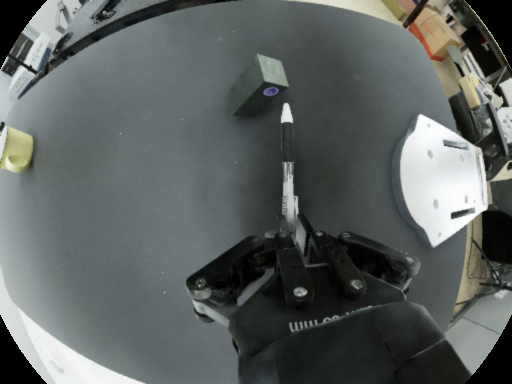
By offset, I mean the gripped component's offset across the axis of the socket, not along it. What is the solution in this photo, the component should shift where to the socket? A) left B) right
A

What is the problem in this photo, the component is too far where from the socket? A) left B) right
B

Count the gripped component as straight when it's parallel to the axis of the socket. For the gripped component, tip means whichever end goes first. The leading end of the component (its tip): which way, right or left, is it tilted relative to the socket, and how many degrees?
Right, 11°

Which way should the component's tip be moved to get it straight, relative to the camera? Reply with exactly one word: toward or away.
away

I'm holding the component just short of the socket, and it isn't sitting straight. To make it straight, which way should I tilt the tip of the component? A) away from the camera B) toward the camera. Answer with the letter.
A
